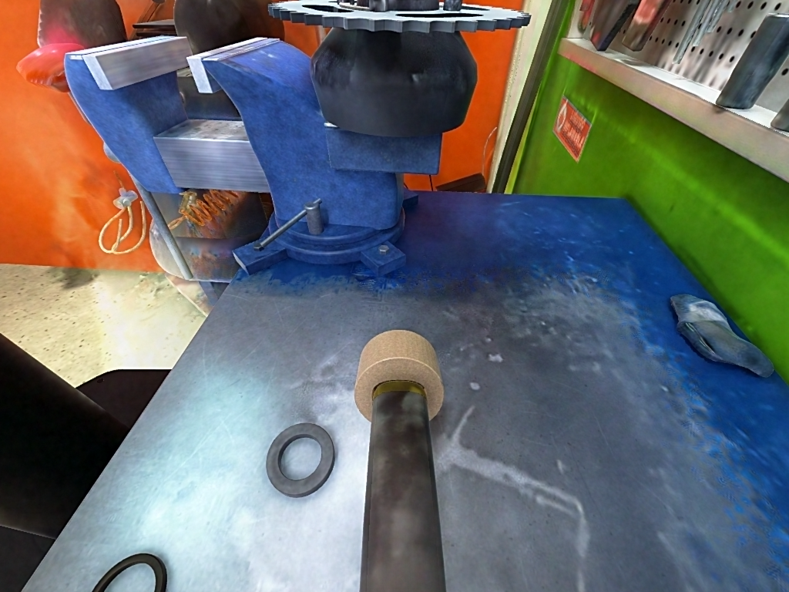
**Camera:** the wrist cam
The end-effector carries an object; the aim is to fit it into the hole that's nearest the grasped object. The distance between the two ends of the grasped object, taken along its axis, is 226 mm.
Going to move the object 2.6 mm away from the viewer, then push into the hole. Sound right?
Yes. It's already straight, so go ahead.
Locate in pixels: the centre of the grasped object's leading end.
(399, 393)
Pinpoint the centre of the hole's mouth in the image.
(399, 396)
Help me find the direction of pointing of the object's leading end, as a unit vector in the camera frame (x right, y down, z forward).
[0.00, -0.38, 0.93]
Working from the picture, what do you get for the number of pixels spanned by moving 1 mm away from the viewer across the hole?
1.4
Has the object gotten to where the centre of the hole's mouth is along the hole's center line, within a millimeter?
yes
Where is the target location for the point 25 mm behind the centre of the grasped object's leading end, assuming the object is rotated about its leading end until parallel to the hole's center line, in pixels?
(400, 425)
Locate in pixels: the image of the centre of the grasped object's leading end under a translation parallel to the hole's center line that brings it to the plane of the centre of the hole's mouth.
(399, 392)
